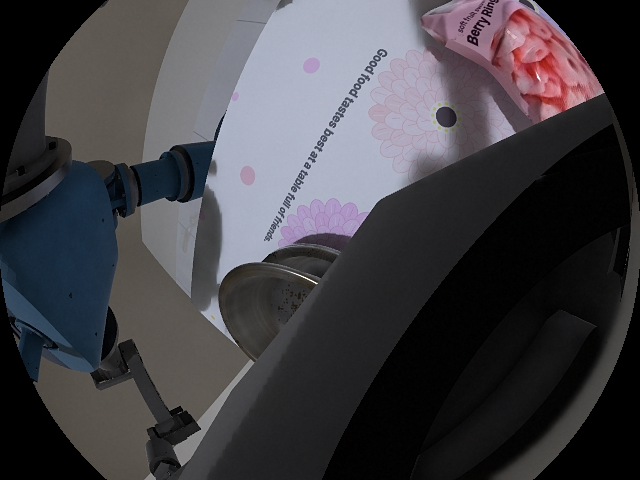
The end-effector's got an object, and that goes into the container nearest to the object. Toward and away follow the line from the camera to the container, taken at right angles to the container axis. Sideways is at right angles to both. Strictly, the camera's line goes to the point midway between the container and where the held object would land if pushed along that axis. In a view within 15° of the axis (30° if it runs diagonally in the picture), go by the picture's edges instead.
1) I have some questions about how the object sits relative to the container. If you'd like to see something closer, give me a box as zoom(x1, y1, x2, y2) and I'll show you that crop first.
zoom(220, 210, 460, 450)
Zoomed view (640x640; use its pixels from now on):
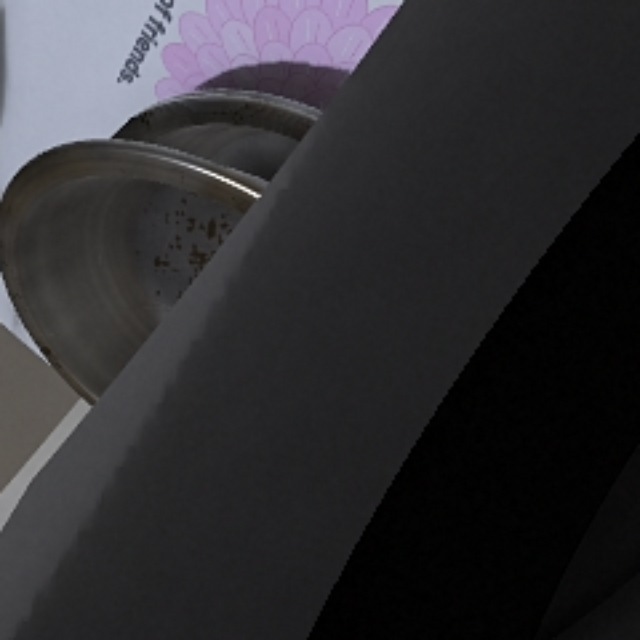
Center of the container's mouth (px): (256, 285)
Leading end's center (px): (242, 277)
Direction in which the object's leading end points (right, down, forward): [0.38, -0.38, 0.85]
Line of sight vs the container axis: 49°
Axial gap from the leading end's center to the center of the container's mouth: 7 mm
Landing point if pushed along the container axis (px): (248, 267)
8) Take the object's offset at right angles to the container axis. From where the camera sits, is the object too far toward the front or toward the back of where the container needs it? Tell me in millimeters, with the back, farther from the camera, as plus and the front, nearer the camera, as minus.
-7 mm
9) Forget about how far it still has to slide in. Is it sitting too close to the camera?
Yes
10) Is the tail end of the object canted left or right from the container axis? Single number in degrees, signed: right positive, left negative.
0
